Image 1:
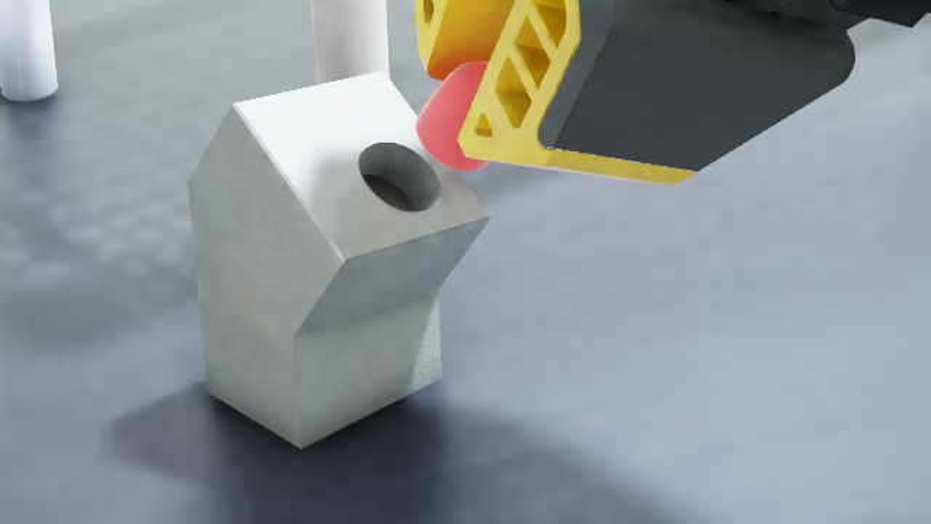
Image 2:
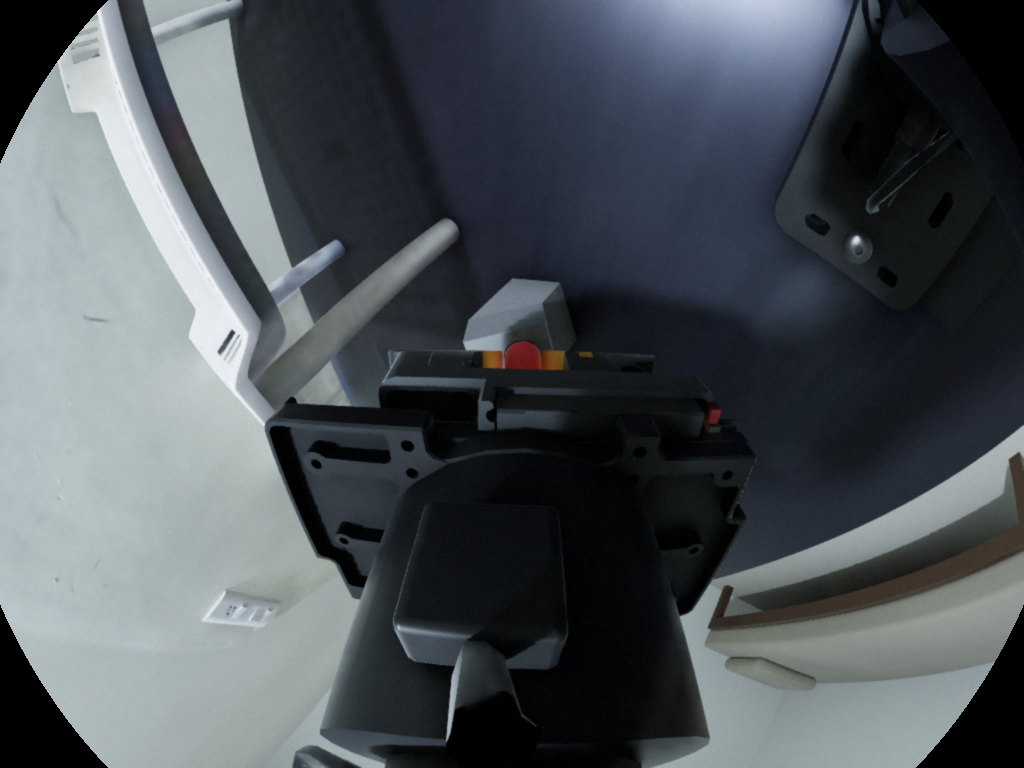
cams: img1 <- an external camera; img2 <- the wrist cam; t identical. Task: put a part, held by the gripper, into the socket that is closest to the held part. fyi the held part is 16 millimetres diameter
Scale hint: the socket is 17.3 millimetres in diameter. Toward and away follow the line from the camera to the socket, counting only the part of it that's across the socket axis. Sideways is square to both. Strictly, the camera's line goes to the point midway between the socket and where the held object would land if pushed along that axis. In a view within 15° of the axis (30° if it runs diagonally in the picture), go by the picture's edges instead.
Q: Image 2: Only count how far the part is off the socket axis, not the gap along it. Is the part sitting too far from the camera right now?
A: No

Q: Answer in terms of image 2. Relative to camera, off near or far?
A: Near

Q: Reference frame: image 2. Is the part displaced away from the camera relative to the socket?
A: No
